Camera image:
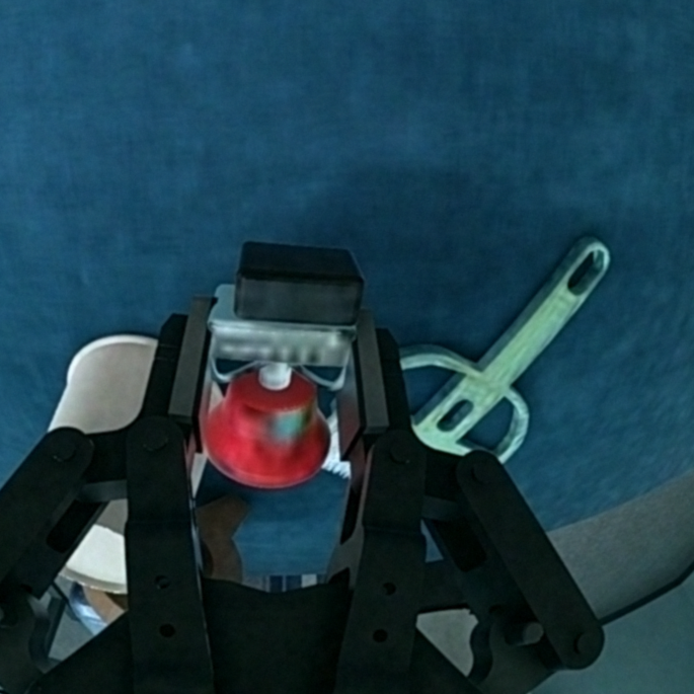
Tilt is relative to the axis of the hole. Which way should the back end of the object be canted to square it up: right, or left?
It should be canted right.

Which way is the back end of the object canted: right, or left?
It's canted left.

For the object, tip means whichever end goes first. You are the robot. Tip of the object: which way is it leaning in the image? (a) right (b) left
a

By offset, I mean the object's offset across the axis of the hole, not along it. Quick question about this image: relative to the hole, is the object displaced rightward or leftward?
It's displaced rightward.

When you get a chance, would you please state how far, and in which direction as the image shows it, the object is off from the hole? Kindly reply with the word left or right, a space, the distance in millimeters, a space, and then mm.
right 8 mm

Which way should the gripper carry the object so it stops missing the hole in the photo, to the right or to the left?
It should carry it to the left.
